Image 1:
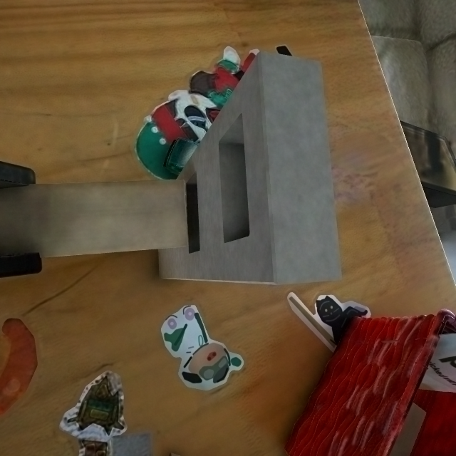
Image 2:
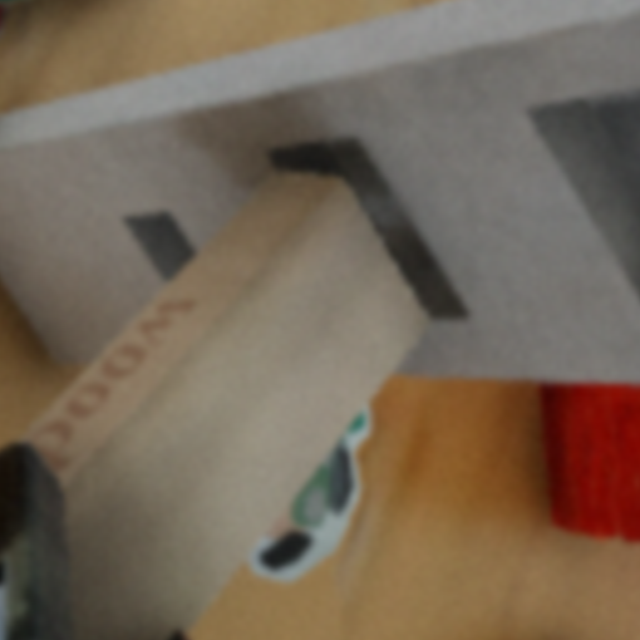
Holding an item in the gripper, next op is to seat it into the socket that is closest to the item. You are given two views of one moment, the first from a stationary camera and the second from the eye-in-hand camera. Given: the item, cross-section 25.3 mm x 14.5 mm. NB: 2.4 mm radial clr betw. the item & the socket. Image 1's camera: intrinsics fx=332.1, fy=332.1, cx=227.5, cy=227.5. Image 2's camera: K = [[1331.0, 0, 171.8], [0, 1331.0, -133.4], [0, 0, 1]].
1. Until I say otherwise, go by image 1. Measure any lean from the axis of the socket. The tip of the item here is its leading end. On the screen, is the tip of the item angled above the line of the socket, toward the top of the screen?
Yes
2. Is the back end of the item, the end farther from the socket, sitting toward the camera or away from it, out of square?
Away from it
